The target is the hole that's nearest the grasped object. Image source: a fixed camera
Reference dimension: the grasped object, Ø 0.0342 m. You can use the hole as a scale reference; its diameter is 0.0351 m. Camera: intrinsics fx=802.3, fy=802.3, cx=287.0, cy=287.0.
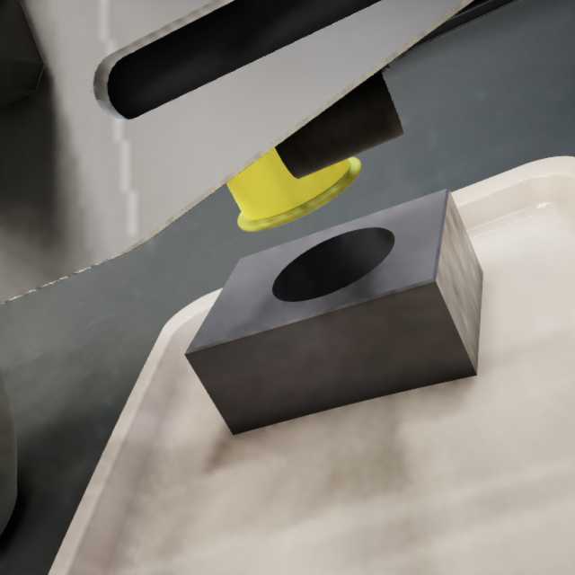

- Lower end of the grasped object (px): (300, 196)
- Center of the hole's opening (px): (332, 263)
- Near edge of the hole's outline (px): (344, 287)
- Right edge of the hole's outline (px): (392, 233)
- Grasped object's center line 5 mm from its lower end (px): (291, 178)
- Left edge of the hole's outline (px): (272, 292)
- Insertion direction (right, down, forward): [0.43, 0.82, 0.38]
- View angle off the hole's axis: 68°
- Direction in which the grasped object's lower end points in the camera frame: [0.45, 0.82, 0.36]
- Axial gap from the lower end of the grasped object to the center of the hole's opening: 21 mm
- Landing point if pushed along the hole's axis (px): (334, 266)
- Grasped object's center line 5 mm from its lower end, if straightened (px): (291, 178)

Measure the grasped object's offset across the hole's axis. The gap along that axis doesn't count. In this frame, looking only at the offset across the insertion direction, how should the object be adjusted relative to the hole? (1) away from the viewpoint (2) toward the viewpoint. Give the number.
1

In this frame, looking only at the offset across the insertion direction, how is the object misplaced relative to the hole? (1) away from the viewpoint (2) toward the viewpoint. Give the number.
2

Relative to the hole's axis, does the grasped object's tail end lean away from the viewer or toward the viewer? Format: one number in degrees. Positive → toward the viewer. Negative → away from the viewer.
-1

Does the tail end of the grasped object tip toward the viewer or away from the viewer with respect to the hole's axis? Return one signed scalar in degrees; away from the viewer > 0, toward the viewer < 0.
1

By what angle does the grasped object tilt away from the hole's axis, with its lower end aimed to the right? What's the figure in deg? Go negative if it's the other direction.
1
